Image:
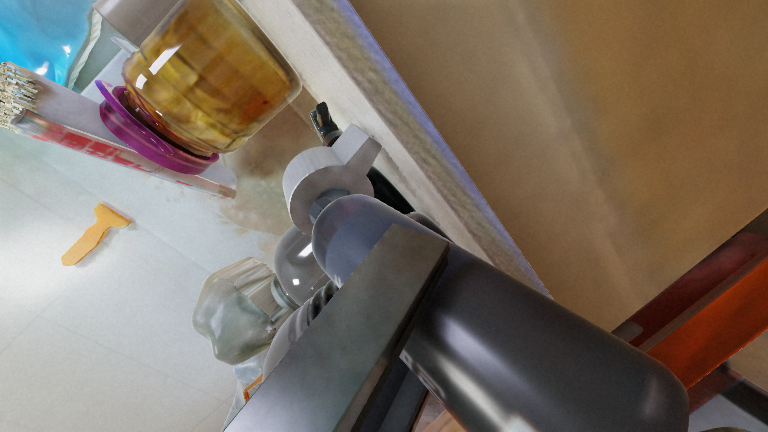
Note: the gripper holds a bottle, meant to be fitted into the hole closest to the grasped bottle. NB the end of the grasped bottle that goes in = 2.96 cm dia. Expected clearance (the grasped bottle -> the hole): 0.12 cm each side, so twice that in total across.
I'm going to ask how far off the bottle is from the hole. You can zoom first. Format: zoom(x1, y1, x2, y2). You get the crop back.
zoom(220, 120, 380, 280)
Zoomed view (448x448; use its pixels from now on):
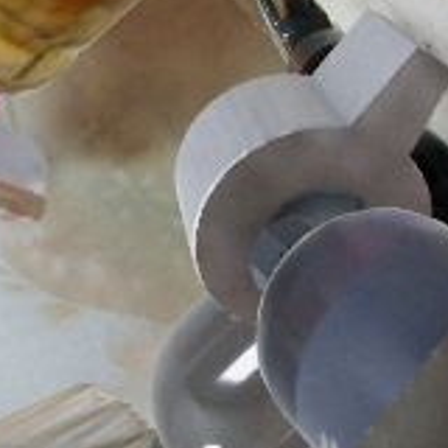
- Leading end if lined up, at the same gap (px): [341, 278]
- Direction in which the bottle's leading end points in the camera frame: [-0.65, -0.41, 0.64]
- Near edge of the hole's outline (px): [299, 192]
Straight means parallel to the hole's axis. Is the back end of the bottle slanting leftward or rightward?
It slants rightward.
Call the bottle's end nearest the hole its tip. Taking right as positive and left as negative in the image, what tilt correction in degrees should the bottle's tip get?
16°
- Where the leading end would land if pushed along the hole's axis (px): [271, 215]
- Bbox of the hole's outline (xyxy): [261, 187, 376, 288]
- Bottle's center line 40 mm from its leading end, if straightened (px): [336, 361]
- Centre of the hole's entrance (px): [321, 239]
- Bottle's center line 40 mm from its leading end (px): [386, 333]
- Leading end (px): [288, 254]
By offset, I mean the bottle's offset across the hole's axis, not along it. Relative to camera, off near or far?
Near
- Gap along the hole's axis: 19.3 mm
